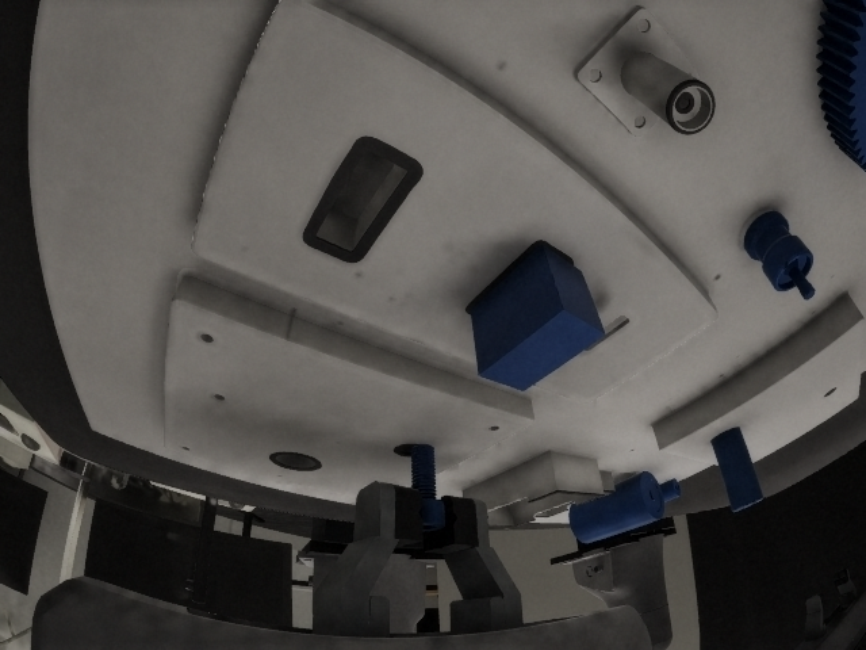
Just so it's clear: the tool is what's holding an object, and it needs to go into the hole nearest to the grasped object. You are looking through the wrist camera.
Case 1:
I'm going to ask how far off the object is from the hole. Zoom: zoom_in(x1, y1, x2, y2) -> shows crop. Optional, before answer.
zoom_in(350, 400, 490, 540)
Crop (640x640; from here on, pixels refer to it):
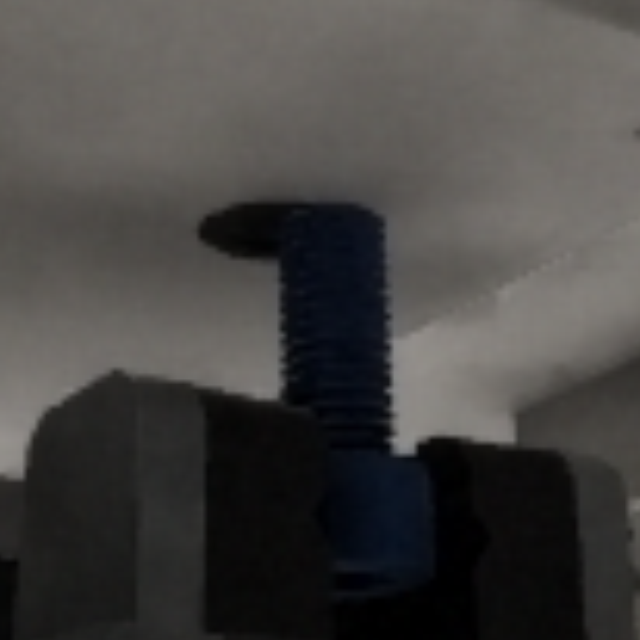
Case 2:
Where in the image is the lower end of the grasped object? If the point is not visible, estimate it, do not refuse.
[331, 219]
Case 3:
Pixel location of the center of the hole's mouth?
[279, 232]
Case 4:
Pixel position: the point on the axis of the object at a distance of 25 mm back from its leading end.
[339, 532]
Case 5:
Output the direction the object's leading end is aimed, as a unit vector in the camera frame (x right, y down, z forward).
[-0.04, -0.75, 0.66]
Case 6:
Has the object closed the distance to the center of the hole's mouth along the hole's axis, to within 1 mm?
Yes
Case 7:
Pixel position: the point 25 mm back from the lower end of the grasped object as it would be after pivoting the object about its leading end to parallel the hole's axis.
[340, 534]
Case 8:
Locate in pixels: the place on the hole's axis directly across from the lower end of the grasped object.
[279, 240]
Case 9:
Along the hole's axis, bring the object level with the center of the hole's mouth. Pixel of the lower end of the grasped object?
[331, 211]
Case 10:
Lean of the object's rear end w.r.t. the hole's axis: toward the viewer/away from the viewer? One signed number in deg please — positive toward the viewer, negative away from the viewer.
1
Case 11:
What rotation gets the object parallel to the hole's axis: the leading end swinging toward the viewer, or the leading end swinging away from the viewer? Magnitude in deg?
Toward, 1°
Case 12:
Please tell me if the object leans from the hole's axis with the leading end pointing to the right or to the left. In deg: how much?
0°
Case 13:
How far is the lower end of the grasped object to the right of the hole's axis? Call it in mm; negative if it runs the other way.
4.0
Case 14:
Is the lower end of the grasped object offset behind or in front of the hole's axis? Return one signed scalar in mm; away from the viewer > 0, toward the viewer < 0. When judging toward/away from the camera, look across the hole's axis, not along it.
-4.3
